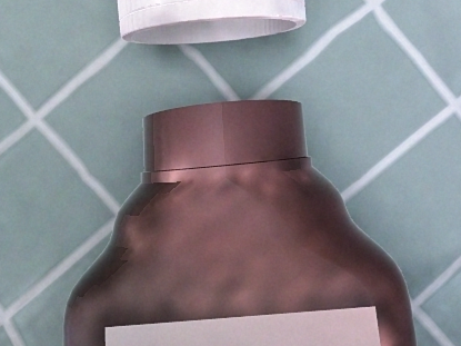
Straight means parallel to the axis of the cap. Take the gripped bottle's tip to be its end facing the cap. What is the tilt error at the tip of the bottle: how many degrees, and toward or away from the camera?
14° away from the camera
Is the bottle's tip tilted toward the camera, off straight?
No.
